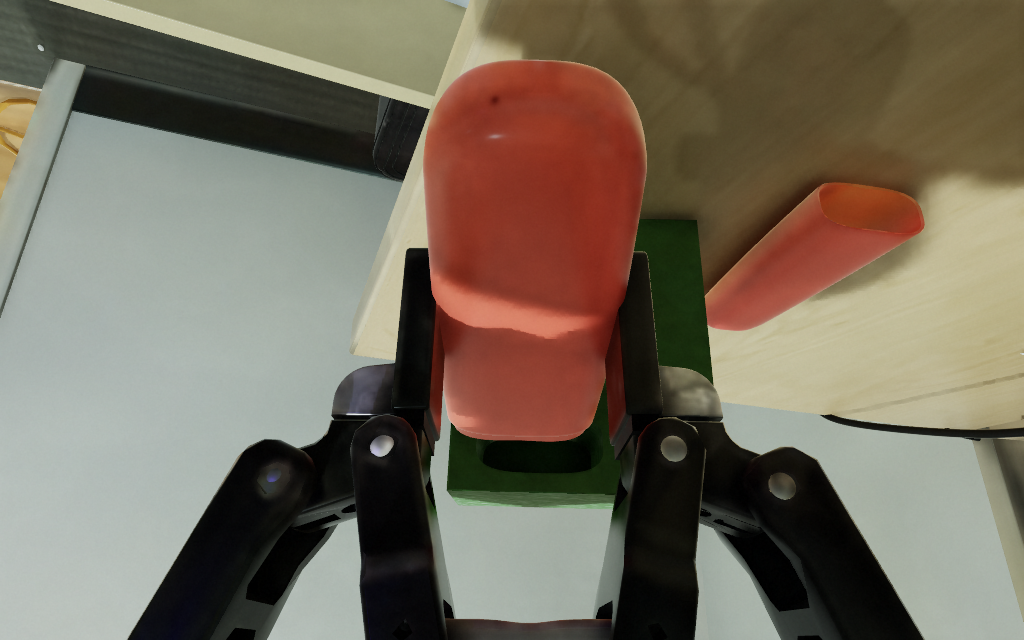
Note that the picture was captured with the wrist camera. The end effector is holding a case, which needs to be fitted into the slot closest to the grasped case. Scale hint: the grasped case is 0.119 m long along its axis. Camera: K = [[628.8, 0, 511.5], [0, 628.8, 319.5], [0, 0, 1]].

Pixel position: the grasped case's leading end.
(520, 413)

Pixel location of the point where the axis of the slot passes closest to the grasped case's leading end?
(542, 421)

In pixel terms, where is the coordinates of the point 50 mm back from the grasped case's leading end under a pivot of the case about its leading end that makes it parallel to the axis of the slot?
(520, 358)

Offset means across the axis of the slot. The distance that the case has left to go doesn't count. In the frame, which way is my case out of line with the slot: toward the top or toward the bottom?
top

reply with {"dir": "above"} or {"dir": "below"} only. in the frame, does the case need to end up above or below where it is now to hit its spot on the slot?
{"dir": "below"}

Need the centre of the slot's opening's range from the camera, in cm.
22.0 cm

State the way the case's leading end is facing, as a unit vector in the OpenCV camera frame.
[-0.01, 0.53, 0.85]

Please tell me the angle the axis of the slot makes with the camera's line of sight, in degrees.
12°

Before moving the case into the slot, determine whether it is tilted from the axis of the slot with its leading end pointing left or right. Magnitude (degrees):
Left, 1°

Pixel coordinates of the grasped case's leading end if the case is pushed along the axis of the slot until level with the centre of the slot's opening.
(520, 435)

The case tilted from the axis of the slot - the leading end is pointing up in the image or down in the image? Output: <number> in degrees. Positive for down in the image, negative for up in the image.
+9

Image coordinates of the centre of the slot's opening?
(539, 442)

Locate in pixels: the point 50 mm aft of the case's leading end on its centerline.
(525, 327)

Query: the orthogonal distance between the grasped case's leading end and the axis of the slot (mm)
7.2 mm
